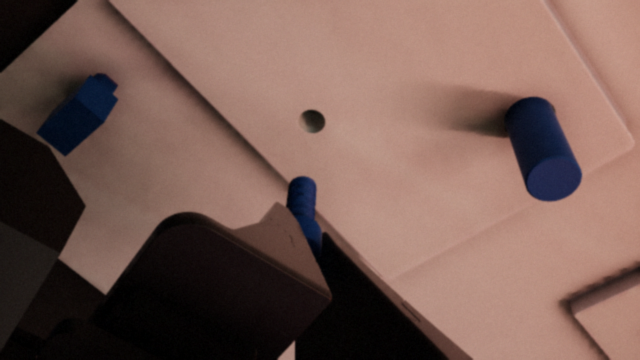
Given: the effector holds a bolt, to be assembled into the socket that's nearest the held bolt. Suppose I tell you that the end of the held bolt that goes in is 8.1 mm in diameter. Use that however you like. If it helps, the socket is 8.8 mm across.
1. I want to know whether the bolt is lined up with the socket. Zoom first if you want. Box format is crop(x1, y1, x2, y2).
crop(180, 80, 410, 310)
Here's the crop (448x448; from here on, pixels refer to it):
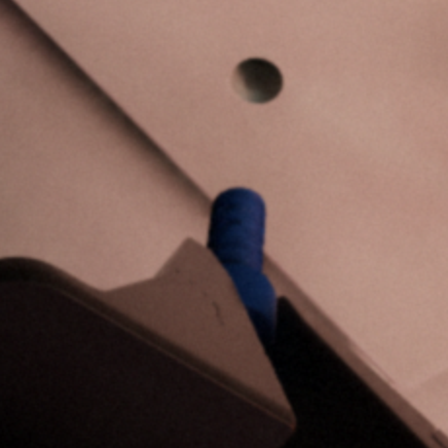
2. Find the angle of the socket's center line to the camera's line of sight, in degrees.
30
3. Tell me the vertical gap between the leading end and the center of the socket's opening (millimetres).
42
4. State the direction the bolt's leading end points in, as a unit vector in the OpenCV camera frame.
[0.04, -0.58, 0.81]
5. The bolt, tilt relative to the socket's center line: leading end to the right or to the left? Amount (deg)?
1° left
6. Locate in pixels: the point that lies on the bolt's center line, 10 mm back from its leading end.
(234, 250)
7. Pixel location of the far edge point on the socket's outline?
(253, 103)
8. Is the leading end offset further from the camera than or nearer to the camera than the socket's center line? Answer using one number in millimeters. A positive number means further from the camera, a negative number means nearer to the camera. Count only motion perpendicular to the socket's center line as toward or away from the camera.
-3
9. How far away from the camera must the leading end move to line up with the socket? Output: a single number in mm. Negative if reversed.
3
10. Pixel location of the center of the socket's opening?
(256, 81)
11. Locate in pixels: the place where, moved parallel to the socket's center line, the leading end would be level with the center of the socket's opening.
(256, 68)
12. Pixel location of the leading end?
(238, 209)
